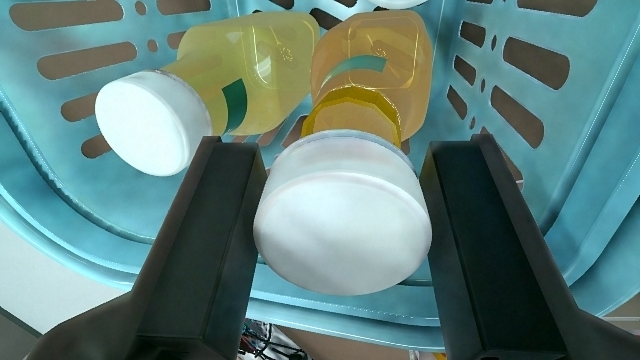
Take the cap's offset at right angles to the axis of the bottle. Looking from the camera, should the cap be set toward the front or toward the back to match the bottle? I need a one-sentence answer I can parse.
It should be set toward the front.
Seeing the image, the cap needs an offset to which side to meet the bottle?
The left
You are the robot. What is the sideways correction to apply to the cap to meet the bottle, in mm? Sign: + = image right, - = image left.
-2.7 mm
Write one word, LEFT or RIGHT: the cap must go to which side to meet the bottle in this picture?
LEFT
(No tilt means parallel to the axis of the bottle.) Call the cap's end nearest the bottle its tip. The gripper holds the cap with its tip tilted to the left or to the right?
The tip is tilted to the left.
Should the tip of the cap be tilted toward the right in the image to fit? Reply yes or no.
yes
